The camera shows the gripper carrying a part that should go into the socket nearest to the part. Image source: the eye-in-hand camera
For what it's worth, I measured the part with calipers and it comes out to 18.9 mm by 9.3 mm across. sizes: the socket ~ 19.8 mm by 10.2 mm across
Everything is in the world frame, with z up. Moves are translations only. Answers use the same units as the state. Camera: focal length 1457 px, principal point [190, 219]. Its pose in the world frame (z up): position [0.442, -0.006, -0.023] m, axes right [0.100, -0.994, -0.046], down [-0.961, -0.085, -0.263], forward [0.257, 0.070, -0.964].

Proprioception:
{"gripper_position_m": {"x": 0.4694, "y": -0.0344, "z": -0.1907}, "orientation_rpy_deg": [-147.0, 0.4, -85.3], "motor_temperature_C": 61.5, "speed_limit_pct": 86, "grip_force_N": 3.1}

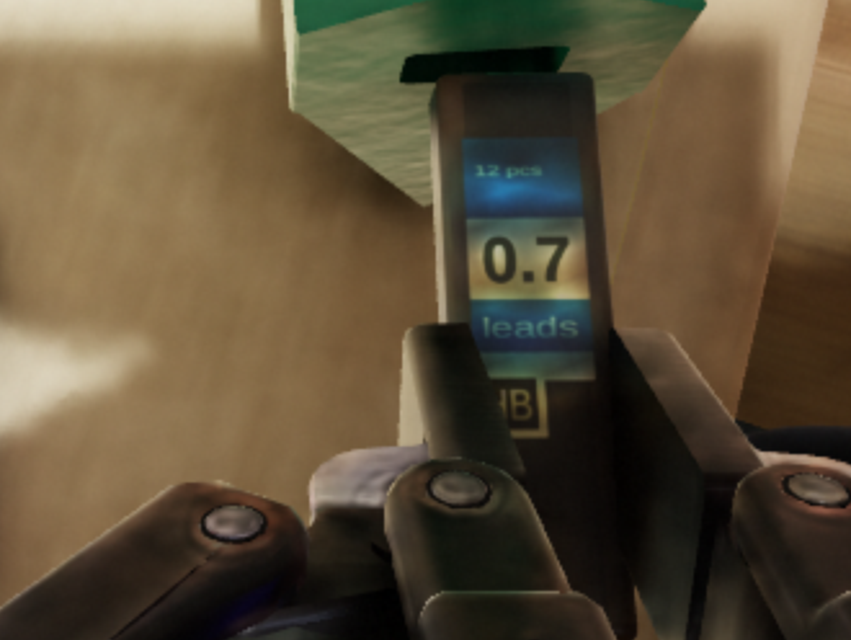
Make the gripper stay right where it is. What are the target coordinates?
{"x": 0.4694, "y": -0.0344, "z": -0.1907}
